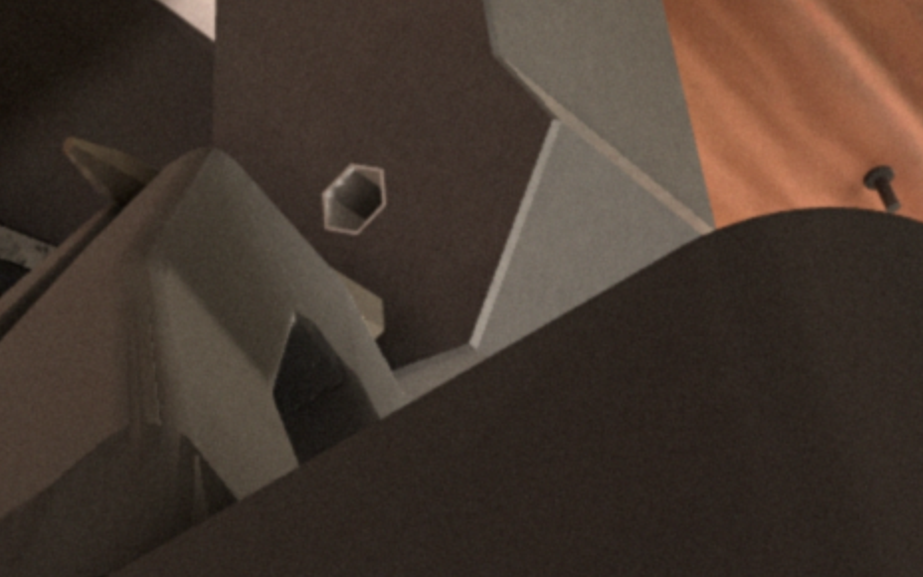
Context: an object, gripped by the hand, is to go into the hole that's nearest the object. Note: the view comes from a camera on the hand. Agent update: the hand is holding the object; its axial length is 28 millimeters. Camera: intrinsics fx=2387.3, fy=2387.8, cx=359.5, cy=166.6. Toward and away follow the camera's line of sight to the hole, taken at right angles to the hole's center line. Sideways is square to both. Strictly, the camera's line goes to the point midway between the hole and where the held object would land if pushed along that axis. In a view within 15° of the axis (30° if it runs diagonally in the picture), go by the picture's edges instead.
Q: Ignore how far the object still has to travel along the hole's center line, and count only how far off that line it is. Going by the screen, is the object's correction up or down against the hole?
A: The correction is up on the screen.
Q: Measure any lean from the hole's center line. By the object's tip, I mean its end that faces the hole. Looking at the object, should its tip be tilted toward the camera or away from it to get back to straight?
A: away
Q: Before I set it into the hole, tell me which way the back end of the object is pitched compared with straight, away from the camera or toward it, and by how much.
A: Away from the camera by 3.7°
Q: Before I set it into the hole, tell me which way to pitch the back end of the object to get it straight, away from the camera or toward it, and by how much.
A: Toward the camera by 3.7°
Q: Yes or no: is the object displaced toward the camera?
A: Yes
